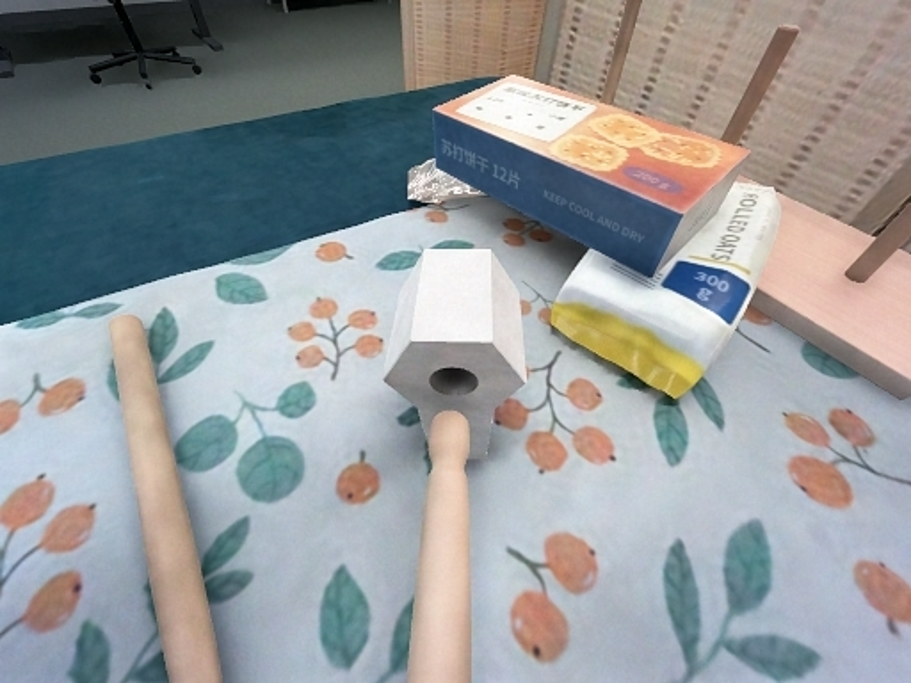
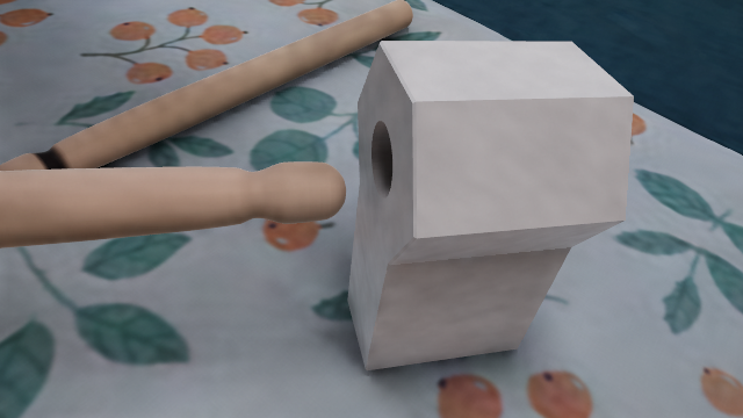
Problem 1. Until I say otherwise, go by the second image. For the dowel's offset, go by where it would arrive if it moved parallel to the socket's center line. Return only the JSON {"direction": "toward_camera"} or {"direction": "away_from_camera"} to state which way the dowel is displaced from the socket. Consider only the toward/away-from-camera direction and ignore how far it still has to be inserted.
{"direction": "away_from_camera"}
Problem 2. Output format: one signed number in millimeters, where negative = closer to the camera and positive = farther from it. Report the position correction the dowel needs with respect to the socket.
-6.9
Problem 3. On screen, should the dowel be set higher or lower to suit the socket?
higher
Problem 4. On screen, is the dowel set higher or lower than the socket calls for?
lower
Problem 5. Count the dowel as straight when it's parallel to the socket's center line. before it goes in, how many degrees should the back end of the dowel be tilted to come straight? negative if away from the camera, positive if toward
-2°
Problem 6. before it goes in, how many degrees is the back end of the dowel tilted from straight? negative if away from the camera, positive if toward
+2°
